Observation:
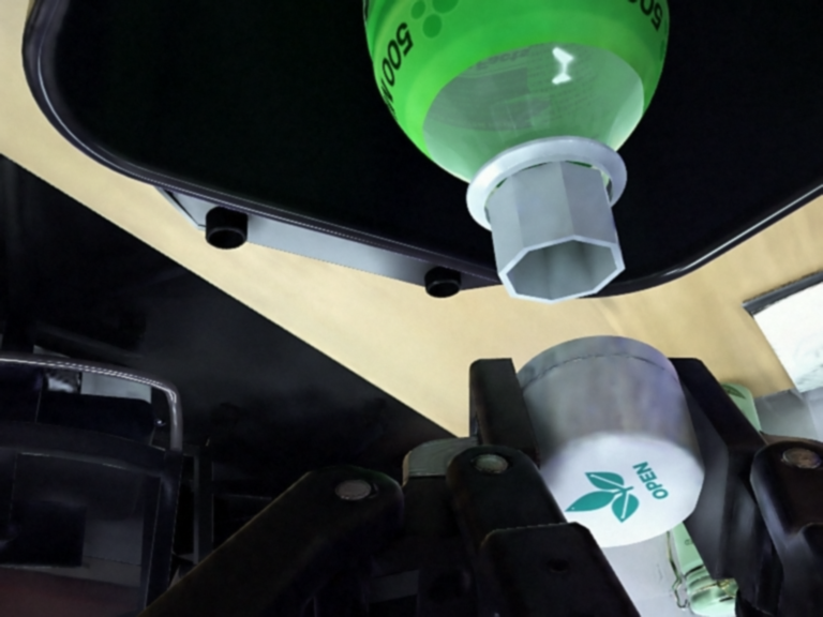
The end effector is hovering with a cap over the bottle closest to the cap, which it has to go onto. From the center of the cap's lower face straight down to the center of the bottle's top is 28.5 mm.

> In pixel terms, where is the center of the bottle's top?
(561, 271)

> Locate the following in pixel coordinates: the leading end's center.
(590, 396)

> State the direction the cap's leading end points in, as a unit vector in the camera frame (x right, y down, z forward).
[-0.01, -0.66, 0.75]

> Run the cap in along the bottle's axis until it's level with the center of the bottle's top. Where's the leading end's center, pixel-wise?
(563, 257)

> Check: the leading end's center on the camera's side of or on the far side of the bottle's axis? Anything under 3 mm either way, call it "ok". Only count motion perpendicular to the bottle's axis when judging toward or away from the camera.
Camera's side

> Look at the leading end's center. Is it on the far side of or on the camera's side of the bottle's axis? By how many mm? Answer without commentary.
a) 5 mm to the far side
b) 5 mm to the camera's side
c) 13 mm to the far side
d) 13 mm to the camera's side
b

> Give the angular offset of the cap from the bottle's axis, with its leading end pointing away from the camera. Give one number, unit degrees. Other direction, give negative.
19.1

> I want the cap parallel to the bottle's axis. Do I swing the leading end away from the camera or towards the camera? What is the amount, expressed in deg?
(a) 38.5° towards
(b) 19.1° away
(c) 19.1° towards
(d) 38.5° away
c
